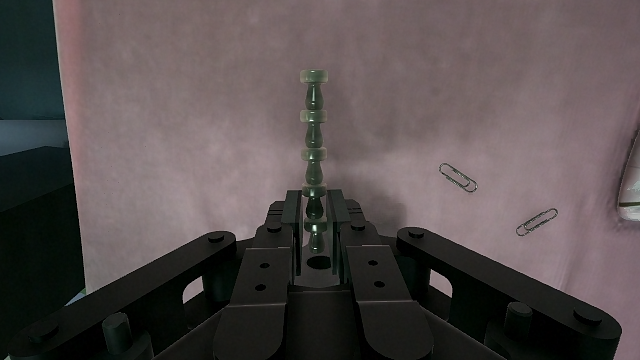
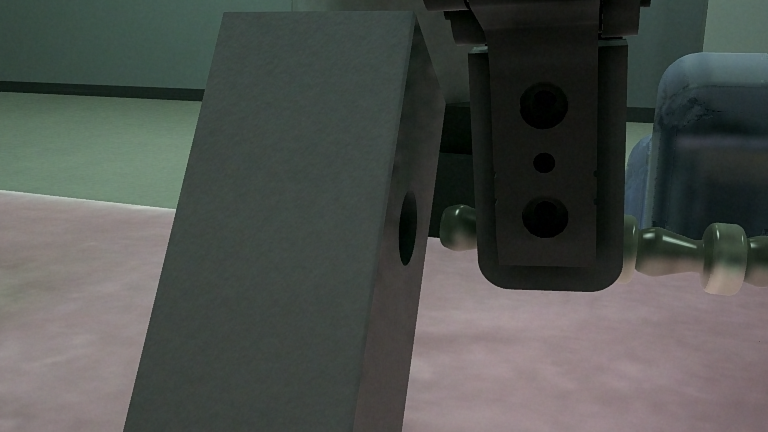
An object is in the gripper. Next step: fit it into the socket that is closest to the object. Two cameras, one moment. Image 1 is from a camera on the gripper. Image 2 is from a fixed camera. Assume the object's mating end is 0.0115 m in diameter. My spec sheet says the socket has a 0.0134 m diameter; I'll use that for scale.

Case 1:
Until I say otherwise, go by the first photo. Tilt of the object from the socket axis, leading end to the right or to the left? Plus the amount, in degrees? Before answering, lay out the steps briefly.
Leading end at (316, 251)
50 mm back along its center line: (315, 144)
If it were straight, that would be at (317, 145)
The difference has a component of 2.0 px to the left
At about 2.31 px/mm, that's 2.0 / 2.31 = 0.9 mm
Its rear end leans asin(0.9 / 50) = 1° that way, so its leading end points to the right
Answer: Right, 1°
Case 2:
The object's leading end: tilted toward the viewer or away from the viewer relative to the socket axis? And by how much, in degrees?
Toward, 2°
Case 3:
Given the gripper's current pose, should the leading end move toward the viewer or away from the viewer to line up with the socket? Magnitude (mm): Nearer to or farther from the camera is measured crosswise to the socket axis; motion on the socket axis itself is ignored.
0.0 mm
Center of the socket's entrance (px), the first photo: (320, 262)
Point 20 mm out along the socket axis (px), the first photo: (320, 222)
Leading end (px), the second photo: (442, 226)
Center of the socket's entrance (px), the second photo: (408, 227)
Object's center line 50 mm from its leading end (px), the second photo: (751, 258)
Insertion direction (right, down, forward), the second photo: [-0.96, -0.07, 0.26]
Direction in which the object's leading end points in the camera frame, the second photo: [-0.97, -0.10, 0.24]
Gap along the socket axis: 5.6 mm
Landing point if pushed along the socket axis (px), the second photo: (410, 224)
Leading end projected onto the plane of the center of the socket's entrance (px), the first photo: (316, 262)
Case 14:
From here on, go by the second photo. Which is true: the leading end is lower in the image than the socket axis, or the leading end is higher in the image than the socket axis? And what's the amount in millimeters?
Higher, 0.6 mm
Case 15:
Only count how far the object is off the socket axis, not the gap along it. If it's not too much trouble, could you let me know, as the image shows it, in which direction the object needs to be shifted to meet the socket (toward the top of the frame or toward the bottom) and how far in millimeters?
Toward the bottom of the frame, 0.6 mm
